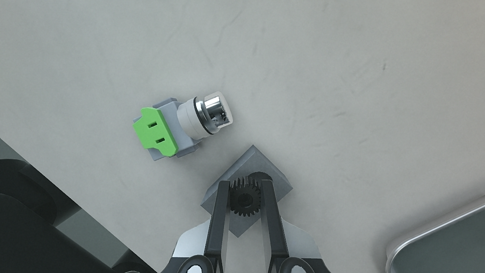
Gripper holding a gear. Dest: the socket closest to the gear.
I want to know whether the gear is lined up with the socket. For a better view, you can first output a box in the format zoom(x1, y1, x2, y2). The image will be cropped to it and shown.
zoom(170, 140, 290, 260)
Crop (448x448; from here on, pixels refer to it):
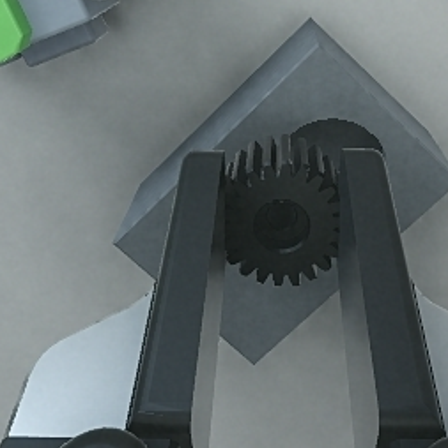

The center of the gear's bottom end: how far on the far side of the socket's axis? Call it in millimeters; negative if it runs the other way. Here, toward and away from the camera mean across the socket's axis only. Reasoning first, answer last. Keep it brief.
Leading end at [281, 190], socket at [331, 172]
Gap along the axis ≈ 11.9 mm
Pushed straight in, it lands at [281, 160]
Its miss has a component of 17.8 px towards the camera
Scale that way ≈ 4.6 px/mm
Offset = 17.8 / 4.6 = 3.9 mm
Answer: -3.9
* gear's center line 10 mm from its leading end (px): [281, 220]
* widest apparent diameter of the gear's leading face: 120 px
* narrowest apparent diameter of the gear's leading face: 113 px
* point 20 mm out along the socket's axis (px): [343, 231]
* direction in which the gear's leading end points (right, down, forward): [0.02, -0.11, 0.99]
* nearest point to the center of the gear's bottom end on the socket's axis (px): [337, 205]
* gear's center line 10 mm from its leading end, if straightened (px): [282, 222]
